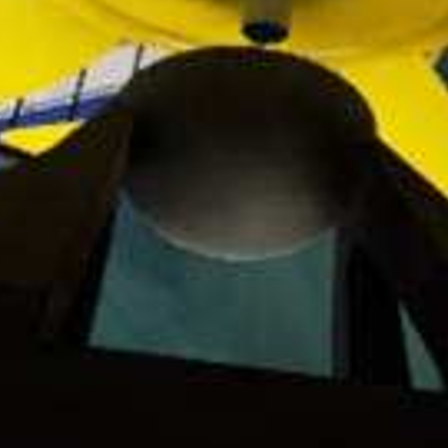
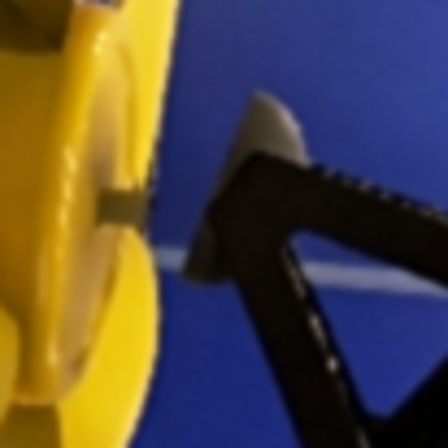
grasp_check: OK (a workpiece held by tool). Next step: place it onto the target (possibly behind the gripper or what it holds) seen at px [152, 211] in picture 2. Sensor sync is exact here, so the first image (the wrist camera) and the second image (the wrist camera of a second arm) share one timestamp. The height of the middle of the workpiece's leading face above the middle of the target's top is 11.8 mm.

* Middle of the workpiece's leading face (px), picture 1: (244, 131)
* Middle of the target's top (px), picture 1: (265, 36)
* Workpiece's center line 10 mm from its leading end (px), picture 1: (237, 194)
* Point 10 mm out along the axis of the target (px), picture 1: (258, 104)
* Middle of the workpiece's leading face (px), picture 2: (218, 185)
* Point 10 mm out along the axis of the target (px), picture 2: (204, 217)
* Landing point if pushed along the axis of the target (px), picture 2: (157, 179)
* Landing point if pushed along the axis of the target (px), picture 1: (252, 52)
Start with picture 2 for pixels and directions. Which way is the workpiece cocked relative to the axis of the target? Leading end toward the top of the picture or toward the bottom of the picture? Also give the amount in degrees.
15 deg up
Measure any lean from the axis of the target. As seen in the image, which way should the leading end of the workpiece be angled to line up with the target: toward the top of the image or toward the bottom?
bottom
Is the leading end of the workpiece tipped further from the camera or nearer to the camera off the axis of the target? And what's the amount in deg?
3 deg nearer
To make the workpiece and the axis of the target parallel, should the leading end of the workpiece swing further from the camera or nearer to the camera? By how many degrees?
3 deg further
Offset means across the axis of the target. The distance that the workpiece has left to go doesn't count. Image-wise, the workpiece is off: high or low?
High
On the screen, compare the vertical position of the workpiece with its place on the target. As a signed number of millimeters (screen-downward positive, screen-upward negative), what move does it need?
+6.0 mm
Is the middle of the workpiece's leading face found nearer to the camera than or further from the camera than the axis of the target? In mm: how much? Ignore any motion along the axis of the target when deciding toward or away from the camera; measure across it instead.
0.6 mm further
